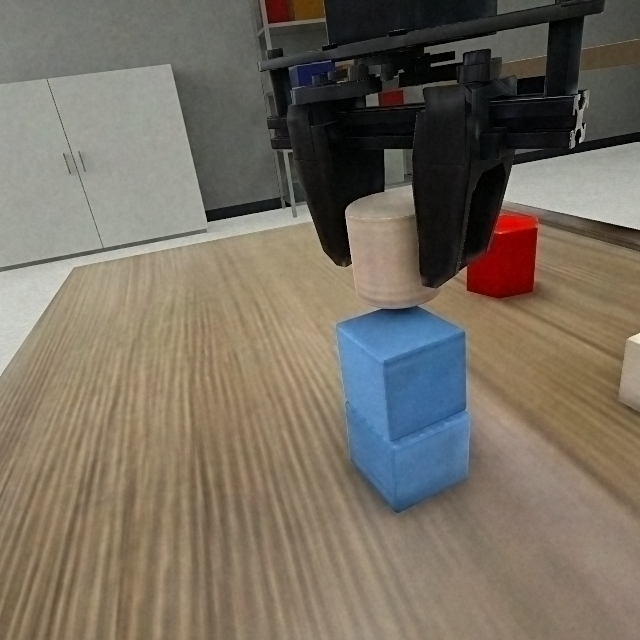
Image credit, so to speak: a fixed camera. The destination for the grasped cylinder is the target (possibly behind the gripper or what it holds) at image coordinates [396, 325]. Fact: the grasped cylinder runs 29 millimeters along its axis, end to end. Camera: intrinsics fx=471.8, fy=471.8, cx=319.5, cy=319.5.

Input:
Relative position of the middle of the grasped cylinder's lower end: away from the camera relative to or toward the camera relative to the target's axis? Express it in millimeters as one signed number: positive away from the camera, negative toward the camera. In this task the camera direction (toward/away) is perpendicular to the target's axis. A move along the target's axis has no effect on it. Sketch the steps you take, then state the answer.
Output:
Leading end at [399, 289], target at [396, 325]
Gap along the axis ≈ 3.9 mm
Pushed straight on, it lands at [399, 299]
Its miss has a component of 25.7 px away from the camera
Scale that way ≈ 1.31 px/mm
Offset = 25.7 / 1.31 = 19.6 mm
Final answer: 19.6
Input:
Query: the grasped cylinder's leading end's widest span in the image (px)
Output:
87 px
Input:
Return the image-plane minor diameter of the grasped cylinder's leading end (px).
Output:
39 px
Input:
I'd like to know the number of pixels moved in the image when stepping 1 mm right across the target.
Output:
3.4
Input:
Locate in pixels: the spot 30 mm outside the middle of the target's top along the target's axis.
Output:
[389, 228]
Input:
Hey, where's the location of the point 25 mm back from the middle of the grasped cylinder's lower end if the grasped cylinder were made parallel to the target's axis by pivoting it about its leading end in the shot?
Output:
[394, 214]
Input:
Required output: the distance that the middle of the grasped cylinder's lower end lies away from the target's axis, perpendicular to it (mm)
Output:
19.7 mm
